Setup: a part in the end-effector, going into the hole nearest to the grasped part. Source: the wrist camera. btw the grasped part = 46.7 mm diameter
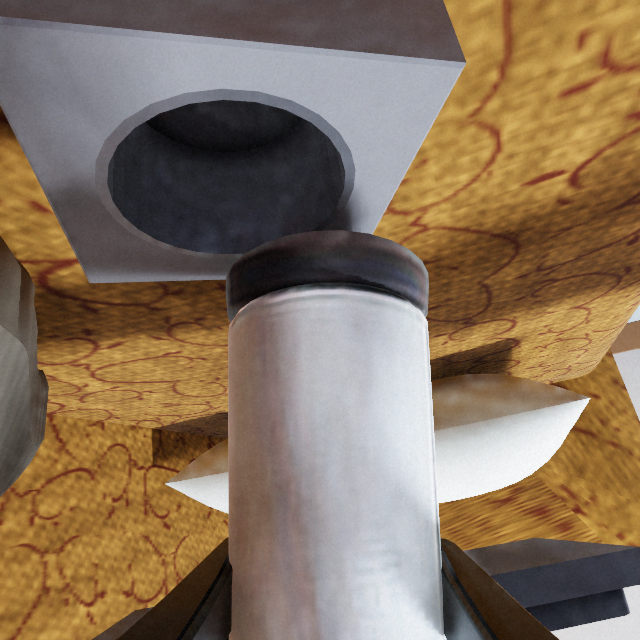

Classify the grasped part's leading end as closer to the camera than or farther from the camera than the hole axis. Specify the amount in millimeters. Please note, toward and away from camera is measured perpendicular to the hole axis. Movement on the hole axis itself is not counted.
farther, 16.8 mm
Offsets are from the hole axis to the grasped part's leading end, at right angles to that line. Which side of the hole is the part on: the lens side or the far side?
the far side
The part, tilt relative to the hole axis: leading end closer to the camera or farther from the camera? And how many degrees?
farther, 5°
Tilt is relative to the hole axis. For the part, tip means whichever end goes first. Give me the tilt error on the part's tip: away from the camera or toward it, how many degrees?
Away from the camera, 5°
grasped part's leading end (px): [327, 292]
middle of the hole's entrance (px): [232, 194]
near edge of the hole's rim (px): [207, 100]
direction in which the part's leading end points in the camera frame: [-0.02, -0.89, 0.46]
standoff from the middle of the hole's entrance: 17.8 mm
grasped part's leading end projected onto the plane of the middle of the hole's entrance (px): [316, 228]
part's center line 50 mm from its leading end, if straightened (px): [365, 521]
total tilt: 8°
